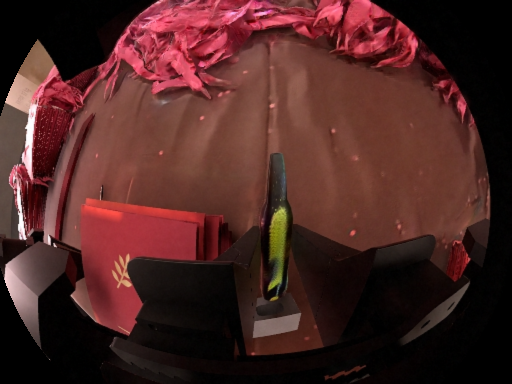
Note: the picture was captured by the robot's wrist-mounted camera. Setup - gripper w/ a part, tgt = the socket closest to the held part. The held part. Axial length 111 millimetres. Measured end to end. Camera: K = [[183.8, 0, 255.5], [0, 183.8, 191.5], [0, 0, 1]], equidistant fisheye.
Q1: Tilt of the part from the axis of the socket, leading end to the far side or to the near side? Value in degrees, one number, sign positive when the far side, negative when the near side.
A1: 11
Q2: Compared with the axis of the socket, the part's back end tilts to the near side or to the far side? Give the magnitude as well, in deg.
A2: 11 degrees to the near side
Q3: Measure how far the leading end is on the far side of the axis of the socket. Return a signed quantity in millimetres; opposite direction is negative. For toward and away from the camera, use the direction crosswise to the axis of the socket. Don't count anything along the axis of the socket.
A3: 11
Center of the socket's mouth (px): (270, 309)
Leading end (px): (273, 298)
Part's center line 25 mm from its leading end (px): (274, 279)
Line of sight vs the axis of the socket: 41 degrees
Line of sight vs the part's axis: 34 degrees
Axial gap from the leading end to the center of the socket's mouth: 1 mm
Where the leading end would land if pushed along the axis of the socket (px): (273, 299)
